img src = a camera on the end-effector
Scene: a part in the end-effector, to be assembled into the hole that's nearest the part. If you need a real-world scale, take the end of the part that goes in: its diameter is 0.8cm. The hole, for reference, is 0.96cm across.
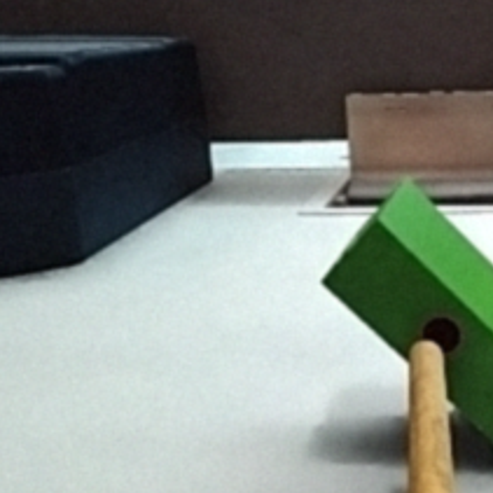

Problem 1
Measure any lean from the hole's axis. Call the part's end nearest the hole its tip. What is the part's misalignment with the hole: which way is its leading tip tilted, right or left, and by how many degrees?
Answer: Left, 7 degrees

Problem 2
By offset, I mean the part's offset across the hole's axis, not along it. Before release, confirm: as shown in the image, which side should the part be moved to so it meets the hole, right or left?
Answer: Right

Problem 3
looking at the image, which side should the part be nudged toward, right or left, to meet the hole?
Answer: right
